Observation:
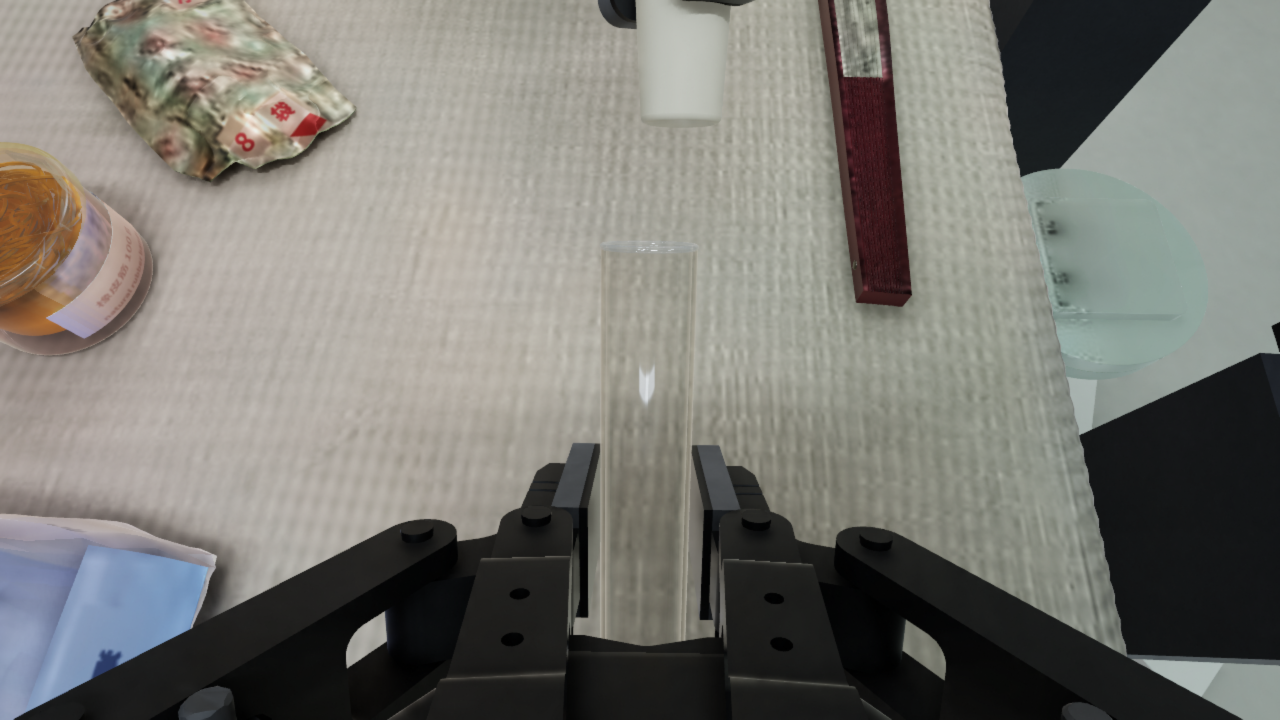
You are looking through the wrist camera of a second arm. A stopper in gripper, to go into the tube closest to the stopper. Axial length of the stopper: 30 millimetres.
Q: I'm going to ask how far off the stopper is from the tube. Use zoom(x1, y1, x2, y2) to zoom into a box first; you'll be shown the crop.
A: zoom(510, 0, 860, 350)
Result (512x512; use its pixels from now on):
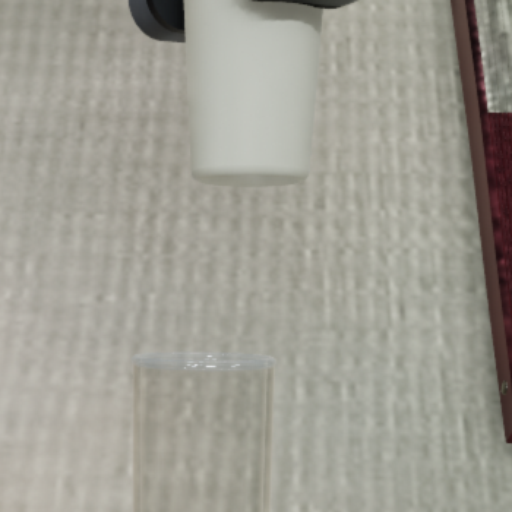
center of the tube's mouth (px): [203, 356]
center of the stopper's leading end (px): [249, 181]
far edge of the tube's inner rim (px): [205, 352]
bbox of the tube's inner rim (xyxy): [140, 352, 266, 360]
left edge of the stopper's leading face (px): [191, 181]
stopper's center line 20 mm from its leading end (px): [253, 24]
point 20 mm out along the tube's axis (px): [206, 207]
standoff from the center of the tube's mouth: 23.8 mm
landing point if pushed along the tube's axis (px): [245, 355]
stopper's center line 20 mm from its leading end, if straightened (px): [254, 24]
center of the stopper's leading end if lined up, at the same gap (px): [207, 177]
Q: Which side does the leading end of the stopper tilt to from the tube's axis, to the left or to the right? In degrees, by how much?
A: 0°
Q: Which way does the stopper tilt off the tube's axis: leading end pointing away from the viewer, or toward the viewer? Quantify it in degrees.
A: 0°
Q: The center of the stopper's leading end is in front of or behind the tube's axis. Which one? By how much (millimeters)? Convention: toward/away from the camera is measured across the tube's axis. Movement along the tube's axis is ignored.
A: Can't tell exactly from this view: probably between 7.0 mm in front and 6.0 mm behind. I'd look again from closer, or from another side.
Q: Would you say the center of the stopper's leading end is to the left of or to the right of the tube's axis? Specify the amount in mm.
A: right, 5.9 mm
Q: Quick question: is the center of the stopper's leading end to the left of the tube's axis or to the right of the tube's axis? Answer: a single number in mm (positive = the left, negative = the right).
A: -5.9
